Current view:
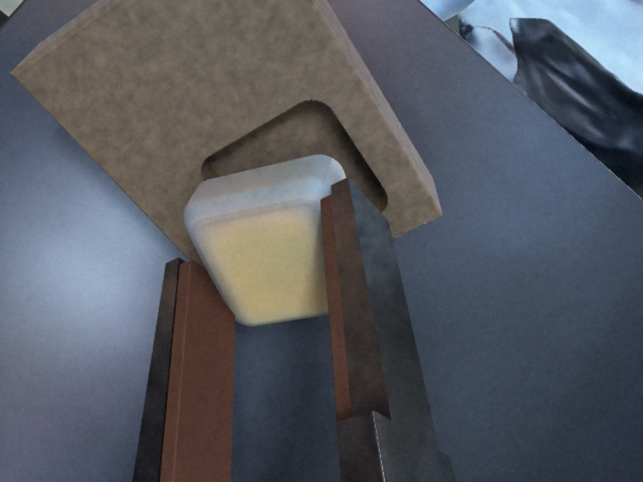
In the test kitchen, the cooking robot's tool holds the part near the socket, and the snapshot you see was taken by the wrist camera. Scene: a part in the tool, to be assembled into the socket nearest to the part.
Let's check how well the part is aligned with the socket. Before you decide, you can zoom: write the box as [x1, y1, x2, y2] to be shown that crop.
[110, 100, 440, 430]
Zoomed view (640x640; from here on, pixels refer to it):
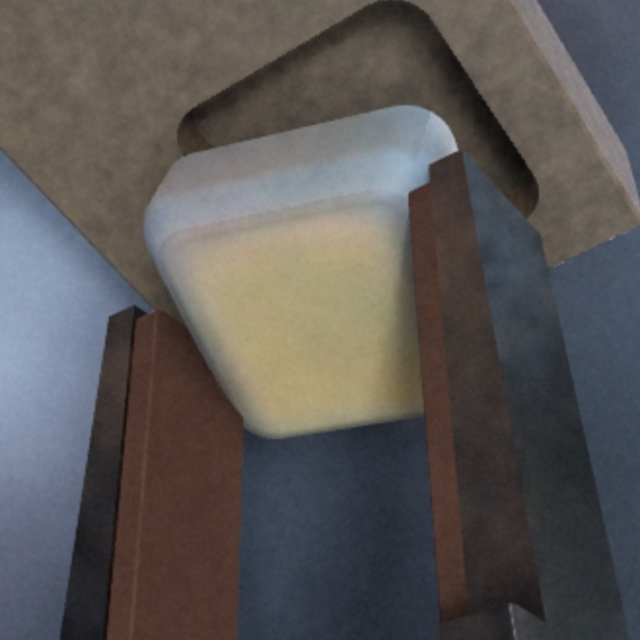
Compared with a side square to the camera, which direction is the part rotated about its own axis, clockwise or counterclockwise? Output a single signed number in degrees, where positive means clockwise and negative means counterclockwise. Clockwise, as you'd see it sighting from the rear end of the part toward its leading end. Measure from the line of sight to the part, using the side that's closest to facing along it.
-34.5
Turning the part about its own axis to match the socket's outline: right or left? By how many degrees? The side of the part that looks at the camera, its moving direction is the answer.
left, 13.7°
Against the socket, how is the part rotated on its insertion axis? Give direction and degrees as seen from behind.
Clockwise 13.7°
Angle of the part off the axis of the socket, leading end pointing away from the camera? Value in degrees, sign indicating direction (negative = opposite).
1.6
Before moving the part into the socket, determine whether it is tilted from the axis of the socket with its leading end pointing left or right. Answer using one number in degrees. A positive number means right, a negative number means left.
8.3
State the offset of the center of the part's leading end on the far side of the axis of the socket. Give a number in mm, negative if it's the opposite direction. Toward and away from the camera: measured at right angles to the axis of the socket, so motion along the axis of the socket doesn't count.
1.9
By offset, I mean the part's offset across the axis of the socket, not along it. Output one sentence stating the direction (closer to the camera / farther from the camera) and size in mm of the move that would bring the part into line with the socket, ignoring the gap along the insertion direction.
Move it 1.9 mm closer to the camera.
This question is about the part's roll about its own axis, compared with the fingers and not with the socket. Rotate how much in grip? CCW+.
+14.2°
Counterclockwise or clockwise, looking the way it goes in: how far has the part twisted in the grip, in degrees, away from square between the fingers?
clockwise, 14.2 degrees
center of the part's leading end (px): (344, 254)
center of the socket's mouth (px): (361, 168)
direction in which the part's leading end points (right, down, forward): [0.14, -0.57, 0.81]
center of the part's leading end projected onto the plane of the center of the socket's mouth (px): (349, 180)
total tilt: 8.5°
